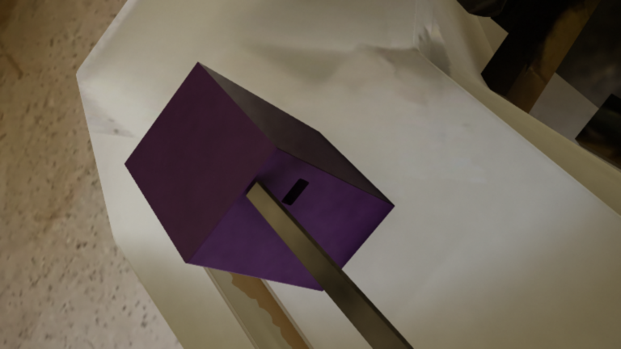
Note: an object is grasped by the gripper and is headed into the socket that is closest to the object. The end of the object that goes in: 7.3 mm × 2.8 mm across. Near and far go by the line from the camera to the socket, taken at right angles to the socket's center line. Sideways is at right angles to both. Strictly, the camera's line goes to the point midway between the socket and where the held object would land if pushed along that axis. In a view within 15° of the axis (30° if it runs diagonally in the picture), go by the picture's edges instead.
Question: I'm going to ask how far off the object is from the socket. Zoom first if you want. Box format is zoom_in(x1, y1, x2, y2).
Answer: zoom_in(150, 100, 370, 320)
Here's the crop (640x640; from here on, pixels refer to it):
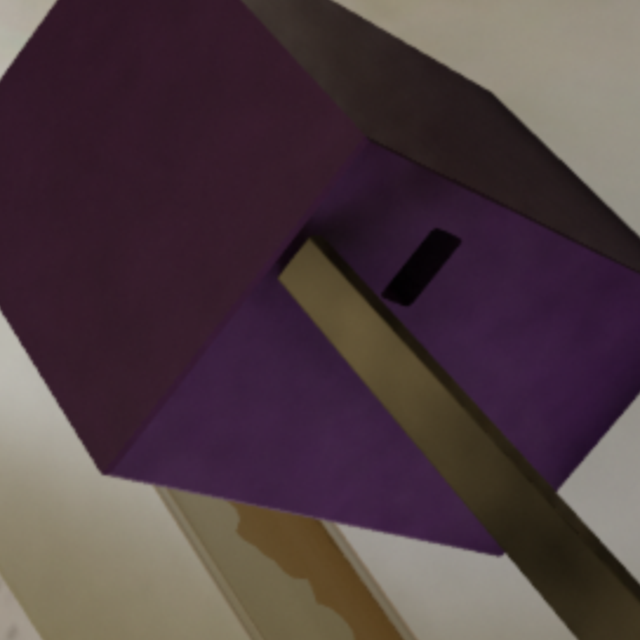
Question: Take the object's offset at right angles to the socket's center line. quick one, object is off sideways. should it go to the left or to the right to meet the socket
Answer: to the right
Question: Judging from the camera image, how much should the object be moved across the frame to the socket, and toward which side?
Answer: 9.1 mm toward the right
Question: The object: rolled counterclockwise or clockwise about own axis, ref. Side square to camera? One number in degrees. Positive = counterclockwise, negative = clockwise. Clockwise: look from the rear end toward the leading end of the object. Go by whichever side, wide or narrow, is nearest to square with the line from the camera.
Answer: 26
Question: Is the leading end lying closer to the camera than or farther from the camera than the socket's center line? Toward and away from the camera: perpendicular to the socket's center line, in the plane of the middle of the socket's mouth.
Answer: Closer
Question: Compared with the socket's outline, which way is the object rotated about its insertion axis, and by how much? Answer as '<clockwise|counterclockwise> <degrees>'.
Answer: counterclockwise 7
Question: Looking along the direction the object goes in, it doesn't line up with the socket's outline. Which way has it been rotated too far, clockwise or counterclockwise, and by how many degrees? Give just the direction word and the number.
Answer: counterclockwise 7
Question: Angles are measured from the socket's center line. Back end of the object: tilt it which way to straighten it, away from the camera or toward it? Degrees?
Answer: Toward the camera, 16°
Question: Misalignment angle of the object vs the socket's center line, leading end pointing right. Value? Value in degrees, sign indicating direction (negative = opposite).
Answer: -1
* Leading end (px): [299, 256]
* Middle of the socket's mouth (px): [421, 267]
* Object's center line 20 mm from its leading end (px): [422, 398]
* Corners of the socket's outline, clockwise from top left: [434, 226], [463, 239], [409, 308], [378, 296]
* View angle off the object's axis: 67 deg
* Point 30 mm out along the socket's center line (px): [580, 449]
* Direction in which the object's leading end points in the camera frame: [-0.64, -0.69, 0.35]
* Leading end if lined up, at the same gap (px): [425, 272]
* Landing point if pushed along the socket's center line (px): [295, 252]
